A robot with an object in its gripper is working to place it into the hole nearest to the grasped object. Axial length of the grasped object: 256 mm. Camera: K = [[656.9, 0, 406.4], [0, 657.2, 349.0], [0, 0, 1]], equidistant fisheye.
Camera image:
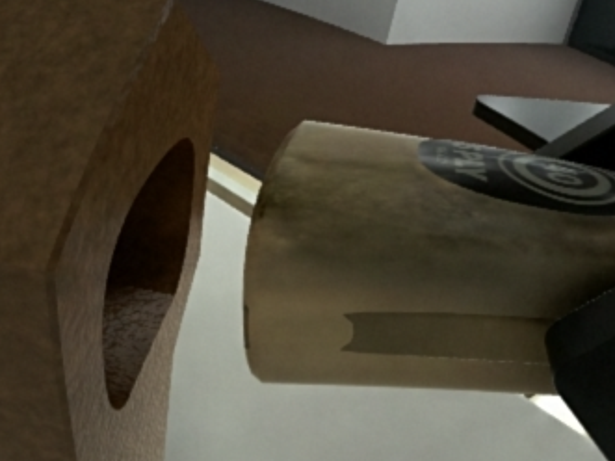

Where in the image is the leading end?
(271, 237)
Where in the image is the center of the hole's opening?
(154, 260)
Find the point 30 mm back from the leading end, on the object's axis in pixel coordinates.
(527, 269)
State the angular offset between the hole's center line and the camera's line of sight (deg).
76°
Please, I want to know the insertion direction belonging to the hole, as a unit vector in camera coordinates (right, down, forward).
[-0.97, -0.19, -0.16]
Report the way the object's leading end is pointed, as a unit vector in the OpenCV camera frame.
[-0.99, -0.12, -0.04]
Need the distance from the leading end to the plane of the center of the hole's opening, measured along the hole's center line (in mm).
14 mm
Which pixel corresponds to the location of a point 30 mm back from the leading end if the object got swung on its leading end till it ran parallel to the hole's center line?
(516, 288)
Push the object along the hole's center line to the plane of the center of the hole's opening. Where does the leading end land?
(160, 216)
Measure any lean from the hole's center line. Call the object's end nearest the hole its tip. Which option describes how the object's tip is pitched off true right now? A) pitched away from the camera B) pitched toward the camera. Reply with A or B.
A
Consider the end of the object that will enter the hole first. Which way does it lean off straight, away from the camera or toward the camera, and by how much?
Away from the camera, 7°
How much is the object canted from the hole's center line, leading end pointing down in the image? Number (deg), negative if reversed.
5
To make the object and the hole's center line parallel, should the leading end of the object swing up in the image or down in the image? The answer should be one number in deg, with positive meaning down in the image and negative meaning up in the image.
-5
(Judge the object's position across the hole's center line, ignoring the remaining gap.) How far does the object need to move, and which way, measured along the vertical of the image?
5 mm toward the bottom
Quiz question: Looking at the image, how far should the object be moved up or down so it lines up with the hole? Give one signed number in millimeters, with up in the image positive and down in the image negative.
-5 mm
